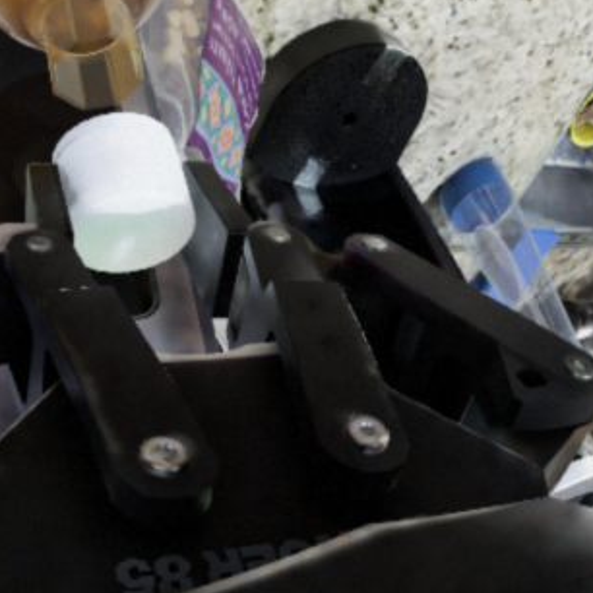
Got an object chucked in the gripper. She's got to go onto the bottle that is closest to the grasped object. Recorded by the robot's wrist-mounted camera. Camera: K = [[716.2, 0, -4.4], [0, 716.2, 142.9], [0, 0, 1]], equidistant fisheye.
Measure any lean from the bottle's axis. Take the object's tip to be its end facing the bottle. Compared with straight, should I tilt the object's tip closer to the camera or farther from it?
Farther from the camera.
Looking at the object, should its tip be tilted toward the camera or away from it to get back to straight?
away
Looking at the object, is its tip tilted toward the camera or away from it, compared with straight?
toward
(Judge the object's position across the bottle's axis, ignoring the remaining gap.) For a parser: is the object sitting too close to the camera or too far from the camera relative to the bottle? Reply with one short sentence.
It is too far from the camera.
